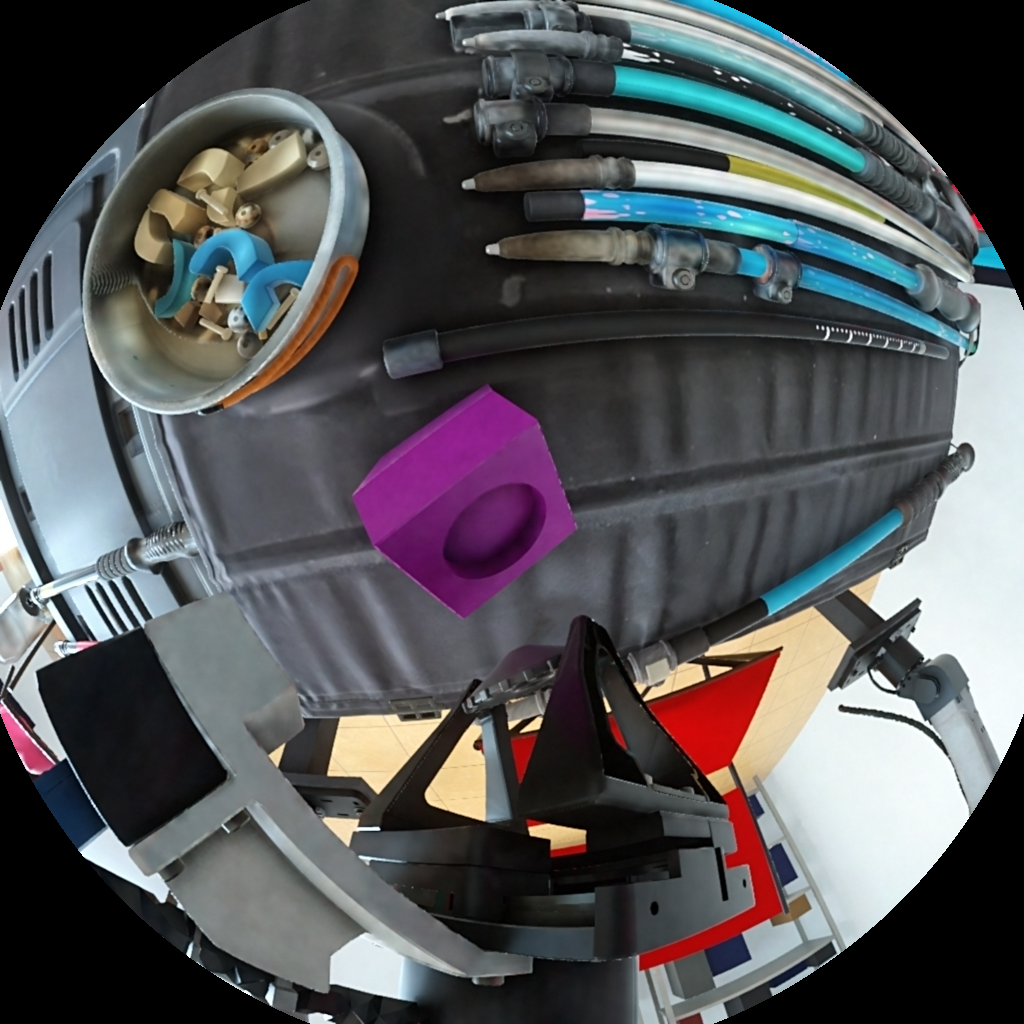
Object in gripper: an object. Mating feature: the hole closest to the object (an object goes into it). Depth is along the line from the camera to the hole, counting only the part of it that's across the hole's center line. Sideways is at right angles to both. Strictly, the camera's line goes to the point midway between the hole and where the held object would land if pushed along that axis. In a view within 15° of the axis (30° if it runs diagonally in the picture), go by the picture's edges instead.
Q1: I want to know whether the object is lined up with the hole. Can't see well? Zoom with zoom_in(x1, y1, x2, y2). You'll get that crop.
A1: zoom_in(310, 420, 640, 750)
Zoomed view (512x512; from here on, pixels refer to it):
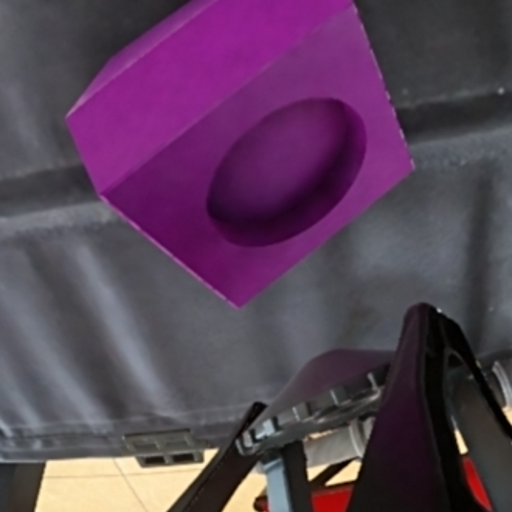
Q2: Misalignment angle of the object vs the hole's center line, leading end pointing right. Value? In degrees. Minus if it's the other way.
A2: 13
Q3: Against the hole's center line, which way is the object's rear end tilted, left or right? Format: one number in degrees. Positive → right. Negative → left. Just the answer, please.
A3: -13
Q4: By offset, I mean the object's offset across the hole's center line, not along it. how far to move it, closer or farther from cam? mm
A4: closer, 24.7 mm
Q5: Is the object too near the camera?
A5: No
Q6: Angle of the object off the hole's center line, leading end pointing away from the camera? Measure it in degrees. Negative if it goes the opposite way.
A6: -10
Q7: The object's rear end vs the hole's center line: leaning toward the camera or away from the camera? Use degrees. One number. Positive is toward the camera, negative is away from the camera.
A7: -10
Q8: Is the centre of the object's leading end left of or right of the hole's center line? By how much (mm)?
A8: Left, 20.3 mm
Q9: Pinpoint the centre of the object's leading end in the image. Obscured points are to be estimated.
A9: (324, 358)
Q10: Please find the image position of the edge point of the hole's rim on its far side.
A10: (319, 221)
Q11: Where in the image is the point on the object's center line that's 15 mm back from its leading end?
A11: (349, 413)
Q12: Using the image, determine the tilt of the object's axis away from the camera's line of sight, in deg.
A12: 79°
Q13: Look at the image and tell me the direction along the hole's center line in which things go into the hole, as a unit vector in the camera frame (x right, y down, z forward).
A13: [-0.53, -0.56, 0.64]
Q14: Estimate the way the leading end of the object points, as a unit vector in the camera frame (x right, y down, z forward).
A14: [-0.39, -0.77, 0.51]
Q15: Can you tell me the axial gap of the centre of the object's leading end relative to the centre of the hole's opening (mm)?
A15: 30.5 mm
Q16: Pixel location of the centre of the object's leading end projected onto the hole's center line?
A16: (367, 265)
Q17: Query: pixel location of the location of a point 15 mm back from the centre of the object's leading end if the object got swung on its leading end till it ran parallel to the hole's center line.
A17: (359, 405)
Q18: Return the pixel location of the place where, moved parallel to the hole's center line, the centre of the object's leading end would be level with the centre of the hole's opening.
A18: (262, 272)
